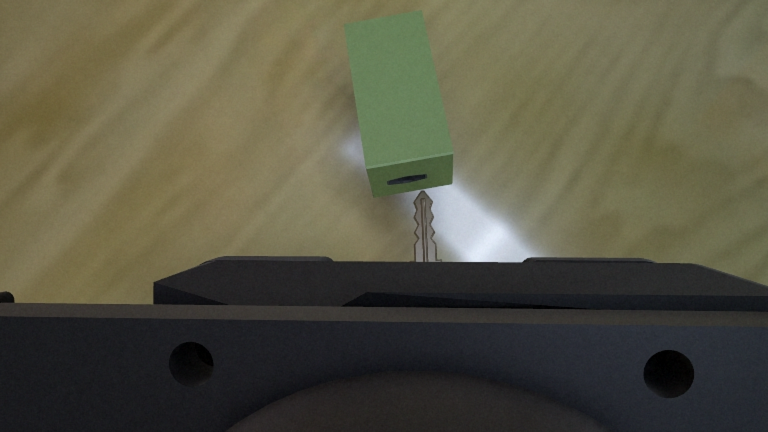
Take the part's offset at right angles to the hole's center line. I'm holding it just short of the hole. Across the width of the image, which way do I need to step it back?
To the left.

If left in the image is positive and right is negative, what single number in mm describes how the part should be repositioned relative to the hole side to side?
+3.3 mm

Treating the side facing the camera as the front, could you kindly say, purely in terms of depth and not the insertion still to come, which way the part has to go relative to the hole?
Toward the front

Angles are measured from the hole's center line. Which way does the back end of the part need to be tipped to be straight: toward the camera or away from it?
The back end needs to be tipped toward the camera.

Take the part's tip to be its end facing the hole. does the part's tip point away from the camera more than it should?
no

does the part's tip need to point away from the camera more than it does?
yes

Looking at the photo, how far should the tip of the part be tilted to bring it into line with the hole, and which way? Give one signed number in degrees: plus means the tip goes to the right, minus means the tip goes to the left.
-8°
